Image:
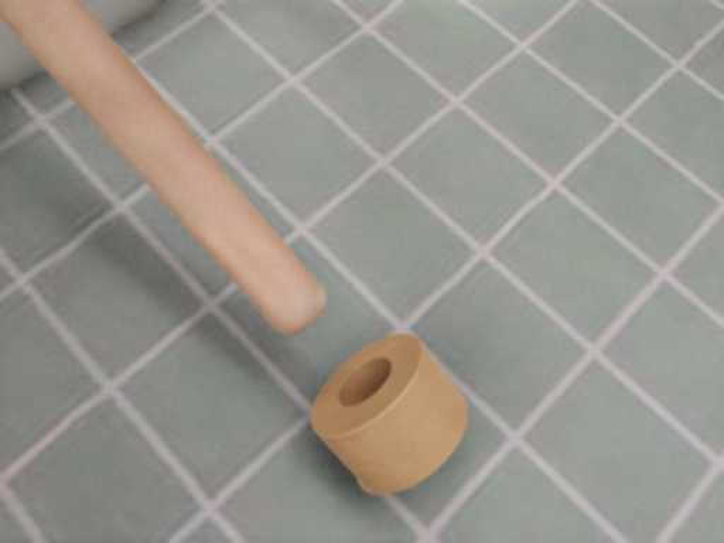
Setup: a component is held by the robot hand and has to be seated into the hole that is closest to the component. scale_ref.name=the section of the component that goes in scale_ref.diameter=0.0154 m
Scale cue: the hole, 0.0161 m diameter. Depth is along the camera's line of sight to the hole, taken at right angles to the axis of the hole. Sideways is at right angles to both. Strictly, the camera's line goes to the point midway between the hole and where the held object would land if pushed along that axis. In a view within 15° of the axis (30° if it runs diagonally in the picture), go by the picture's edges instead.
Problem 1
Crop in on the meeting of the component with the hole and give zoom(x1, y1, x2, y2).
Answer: zoom(110, 150, 420, 460)
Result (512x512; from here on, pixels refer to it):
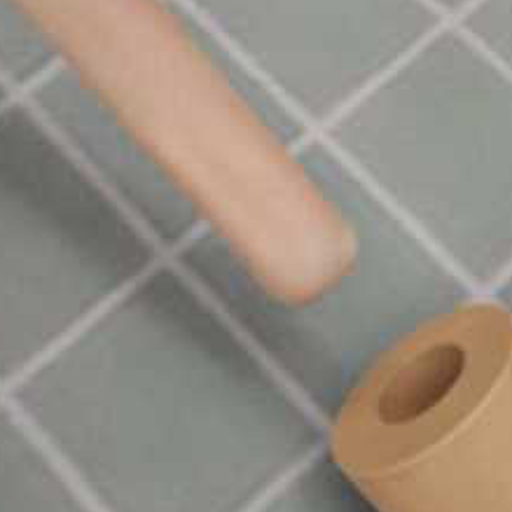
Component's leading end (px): (328, 281)
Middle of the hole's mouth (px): (420, 382)
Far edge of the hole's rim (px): (405, 365)
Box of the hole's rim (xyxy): [377, 343, 464, 424]
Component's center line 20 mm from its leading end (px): (240, 179)
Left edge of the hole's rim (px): (379, 418)
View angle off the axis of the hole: 63 degrees
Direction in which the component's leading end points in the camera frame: [0.62, 0.75, 0.22]
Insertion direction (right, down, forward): [0.58, 0.75, 0.32]
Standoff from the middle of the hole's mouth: 19.8 mm
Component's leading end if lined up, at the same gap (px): (340, 288)
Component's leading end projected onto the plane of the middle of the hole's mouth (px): (406, 373)
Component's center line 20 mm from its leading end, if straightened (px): (242, 180)
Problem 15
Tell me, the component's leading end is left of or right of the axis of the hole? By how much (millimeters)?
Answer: 0.7 mm left
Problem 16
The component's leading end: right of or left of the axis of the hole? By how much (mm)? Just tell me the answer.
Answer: 0.7 mm left
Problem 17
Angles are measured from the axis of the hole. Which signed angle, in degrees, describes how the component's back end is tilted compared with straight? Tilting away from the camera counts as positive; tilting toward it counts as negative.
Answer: +6°
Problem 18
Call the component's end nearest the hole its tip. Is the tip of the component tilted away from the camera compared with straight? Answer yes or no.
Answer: no
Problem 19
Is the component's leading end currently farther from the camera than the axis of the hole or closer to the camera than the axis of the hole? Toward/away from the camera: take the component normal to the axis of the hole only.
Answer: Farther
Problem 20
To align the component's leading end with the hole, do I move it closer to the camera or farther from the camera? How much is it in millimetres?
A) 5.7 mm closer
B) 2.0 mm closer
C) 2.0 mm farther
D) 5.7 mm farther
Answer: A
